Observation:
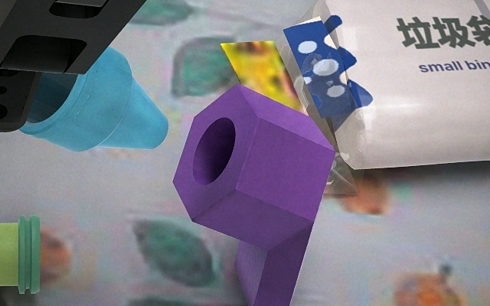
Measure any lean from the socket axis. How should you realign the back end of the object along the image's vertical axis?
Tilt it down

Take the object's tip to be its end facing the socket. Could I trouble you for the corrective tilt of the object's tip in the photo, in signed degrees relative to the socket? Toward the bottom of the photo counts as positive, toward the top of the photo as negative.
-3°

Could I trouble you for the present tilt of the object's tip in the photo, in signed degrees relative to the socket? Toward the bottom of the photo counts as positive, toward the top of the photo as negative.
+3°

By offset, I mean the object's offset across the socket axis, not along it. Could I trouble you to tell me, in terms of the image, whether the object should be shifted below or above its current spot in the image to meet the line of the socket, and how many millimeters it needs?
Above, 1.6 mm

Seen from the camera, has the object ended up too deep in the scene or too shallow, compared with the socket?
Too shallow

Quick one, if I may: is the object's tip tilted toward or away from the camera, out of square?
Away

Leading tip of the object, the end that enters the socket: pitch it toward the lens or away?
Toward the lens
